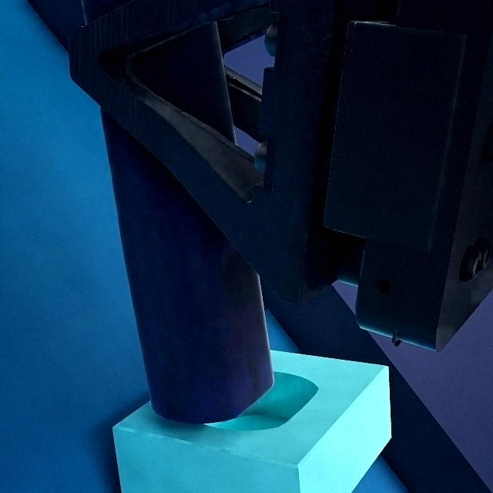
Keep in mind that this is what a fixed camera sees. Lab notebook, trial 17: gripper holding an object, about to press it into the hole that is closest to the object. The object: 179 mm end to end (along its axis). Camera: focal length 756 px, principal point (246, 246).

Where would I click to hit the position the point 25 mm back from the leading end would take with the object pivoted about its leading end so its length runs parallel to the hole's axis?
(205, 311)
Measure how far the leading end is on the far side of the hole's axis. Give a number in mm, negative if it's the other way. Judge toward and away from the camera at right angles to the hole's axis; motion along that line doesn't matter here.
-7
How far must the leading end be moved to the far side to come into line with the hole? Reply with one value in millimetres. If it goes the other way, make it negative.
7
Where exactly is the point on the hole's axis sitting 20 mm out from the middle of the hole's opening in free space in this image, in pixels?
(246, 332)
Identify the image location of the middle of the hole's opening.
(252, 398)
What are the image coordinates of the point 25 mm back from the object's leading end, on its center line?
(200, 310)
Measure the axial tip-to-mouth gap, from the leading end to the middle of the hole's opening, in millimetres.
5 mm
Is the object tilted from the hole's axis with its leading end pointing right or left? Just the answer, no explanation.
right
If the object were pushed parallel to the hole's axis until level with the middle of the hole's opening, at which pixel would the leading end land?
(216, 413)
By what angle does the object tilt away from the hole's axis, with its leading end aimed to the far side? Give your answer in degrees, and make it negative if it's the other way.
-2
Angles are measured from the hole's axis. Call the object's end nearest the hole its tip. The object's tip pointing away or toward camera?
toward
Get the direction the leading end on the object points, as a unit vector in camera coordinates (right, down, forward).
[0.14, 0.97, 0.21]
